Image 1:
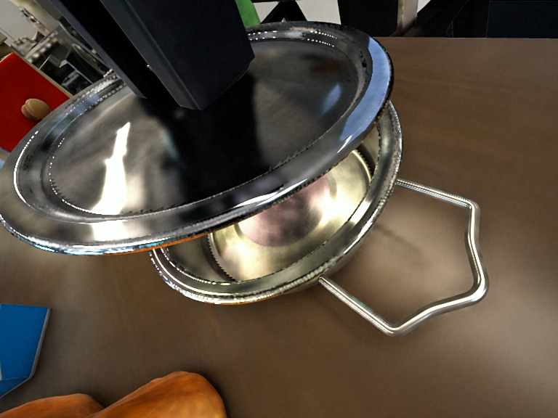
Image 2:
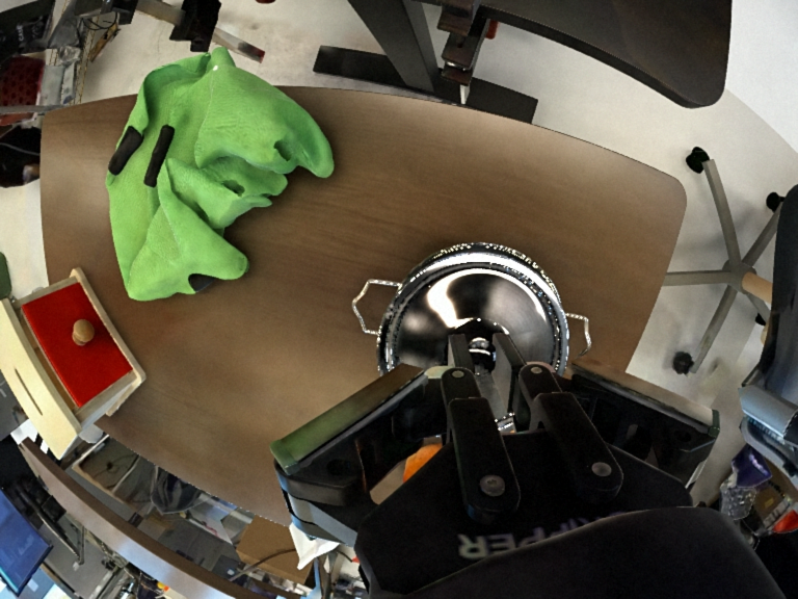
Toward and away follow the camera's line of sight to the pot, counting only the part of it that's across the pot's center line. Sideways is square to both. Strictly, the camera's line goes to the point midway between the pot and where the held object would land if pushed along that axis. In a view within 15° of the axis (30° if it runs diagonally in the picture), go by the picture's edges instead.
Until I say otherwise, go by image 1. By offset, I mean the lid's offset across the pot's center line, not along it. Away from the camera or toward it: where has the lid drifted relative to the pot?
Away from it

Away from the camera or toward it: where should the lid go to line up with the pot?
Toward it

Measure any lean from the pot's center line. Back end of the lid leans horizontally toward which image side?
Right

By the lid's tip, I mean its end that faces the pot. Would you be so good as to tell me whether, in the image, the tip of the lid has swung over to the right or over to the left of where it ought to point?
It has swung 14° over to the left.
